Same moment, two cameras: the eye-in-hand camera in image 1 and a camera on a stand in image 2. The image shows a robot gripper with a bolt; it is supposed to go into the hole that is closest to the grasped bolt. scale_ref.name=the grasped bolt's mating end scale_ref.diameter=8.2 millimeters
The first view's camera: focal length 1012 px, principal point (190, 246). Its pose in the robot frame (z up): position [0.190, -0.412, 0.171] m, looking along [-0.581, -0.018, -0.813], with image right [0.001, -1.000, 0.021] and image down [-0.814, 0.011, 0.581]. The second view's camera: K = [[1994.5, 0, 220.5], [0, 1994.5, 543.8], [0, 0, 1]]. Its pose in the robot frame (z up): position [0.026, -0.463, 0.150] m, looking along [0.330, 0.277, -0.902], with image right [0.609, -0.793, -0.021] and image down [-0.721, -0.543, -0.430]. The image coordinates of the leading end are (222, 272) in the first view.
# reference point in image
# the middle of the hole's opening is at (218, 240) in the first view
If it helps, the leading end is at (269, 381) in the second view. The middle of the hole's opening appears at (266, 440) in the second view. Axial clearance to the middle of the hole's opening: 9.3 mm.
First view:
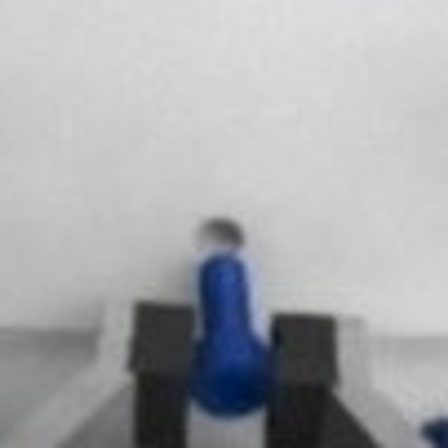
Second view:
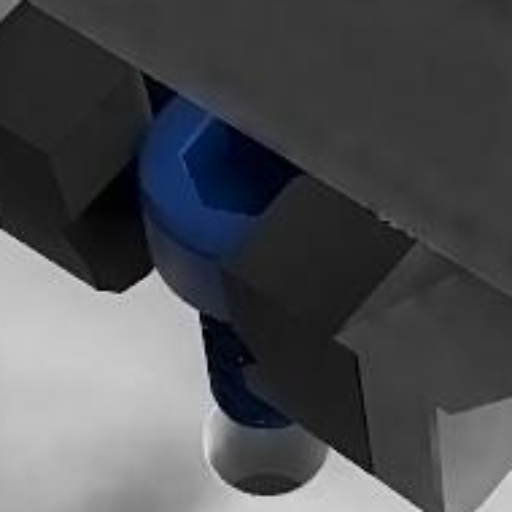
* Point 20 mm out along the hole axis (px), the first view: (223, 310)
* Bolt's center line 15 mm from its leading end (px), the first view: (227, 333)
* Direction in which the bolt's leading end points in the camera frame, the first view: [-0.02, -0.64, 0.77]
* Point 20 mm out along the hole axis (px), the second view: (266, 293)
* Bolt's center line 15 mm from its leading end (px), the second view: (258, 274)
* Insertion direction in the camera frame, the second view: [0.02, 0.43, 0.90]
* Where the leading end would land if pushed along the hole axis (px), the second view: (269, 444)
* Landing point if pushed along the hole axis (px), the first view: (220, 241)

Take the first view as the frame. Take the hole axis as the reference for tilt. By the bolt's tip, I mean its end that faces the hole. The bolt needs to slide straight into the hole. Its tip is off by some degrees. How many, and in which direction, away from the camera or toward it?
4 degrees, toward the camera.

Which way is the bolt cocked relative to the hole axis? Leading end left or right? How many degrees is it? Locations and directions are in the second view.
3 deg right

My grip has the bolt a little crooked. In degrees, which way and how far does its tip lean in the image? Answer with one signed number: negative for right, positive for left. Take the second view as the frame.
-3°
